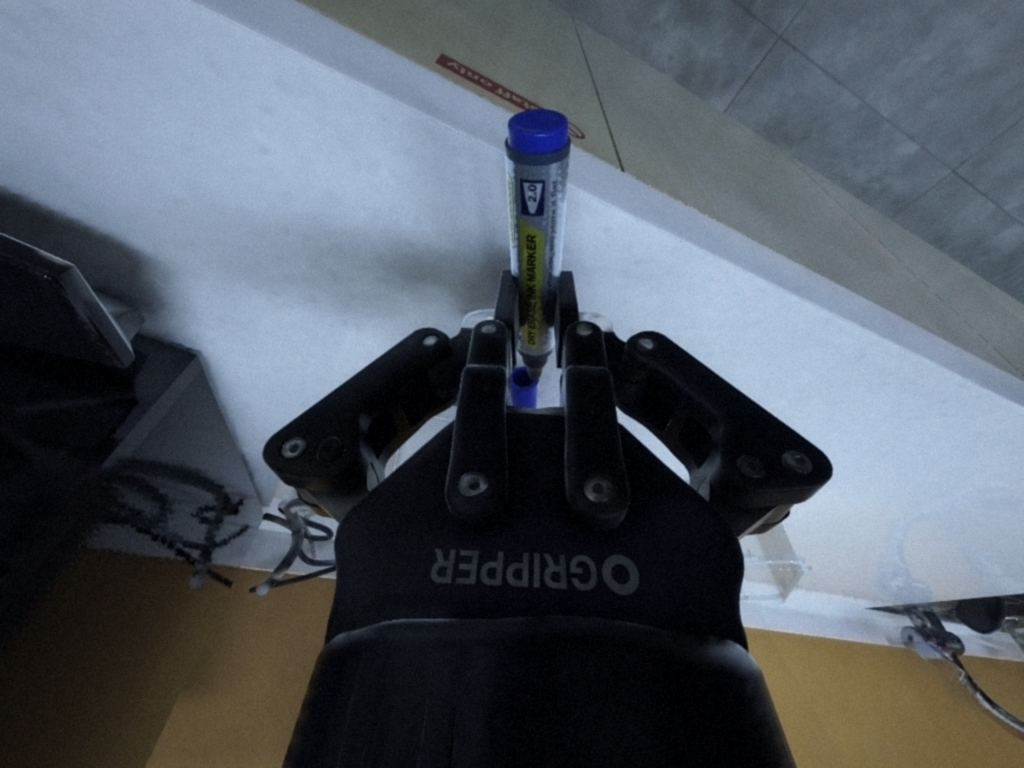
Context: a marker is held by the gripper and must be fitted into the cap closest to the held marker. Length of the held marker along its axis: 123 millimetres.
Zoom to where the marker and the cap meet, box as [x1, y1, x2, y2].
[490, 340, 600, 450]
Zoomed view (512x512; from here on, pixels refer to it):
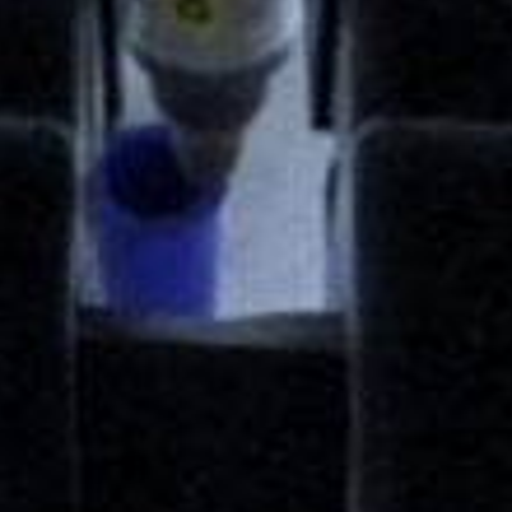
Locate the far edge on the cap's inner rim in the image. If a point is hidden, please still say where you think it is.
(156, 136)
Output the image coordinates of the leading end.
(208, 195)
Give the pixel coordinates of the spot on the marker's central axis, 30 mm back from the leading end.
(210, 29)
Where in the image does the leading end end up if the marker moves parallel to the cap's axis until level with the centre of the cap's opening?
(207, 248)
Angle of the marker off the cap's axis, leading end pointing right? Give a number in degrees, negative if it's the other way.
0
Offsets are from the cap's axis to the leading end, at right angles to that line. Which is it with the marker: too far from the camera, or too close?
Too close to the camera, 11.3 mm.
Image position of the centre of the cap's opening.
(155, 177)
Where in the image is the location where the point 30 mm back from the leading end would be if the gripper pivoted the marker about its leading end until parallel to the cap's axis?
(211, 14)
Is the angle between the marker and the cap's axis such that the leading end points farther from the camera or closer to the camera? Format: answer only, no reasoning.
farther
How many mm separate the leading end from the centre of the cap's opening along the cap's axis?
10.4 mm
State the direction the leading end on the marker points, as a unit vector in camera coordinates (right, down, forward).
[0.04, 0.57, 0.82]
